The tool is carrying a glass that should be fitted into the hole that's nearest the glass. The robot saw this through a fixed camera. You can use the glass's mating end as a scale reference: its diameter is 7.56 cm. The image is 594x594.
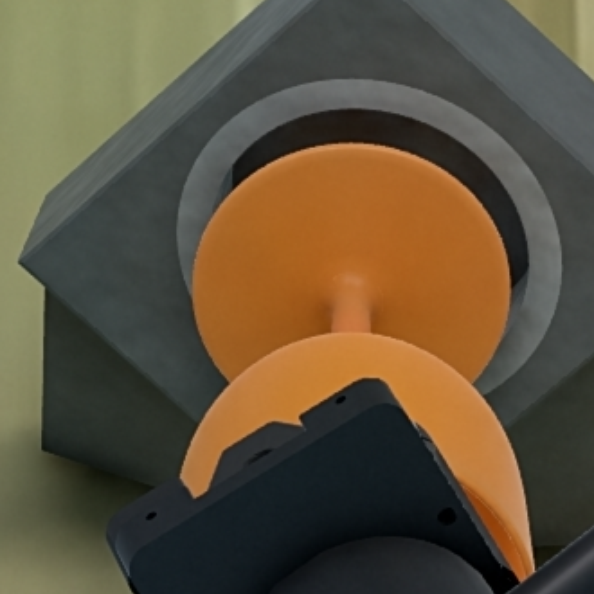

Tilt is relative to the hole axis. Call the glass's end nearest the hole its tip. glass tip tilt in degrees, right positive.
-8
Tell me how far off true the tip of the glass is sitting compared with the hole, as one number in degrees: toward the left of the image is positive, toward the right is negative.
8°
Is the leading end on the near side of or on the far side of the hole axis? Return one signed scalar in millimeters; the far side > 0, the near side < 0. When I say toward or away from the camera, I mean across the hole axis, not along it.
2.9
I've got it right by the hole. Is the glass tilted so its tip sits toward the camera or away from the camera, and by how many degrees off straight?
Tip away from the camera, 8°
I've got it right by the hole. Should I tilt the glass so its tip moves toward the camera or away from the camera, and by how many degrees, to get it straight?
Tip toward the camera, 8°
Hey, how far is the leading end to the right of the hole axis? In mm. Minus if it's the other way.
-1.1
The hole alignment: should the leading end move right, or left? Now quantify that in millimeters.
1.1 mm right
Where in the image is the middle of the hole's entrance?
(368, 251)
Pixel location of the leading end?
(351, 287)
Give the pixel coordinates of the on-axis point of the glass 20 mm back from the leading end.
(350, 323)
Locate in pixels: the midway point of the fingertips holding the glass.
(257, 452)
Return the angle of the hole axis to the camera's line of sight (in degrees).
31
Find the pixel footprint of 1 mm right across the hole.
4.2
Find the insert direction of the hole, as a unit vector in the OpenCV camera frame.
[0.18, -0.50, 0.85]
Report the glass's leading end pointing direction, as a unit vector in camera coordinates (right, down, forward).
[0.01, -0.43, 0.90]
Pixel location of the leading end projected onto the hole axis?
(358, 278)
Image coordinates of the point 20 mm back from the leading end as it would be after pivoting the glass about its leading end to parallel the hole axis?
(336, 329)
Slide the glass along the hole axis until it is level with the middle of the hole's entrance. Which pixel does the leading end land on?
(360, 259)
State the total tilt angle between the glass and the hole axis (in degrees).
11
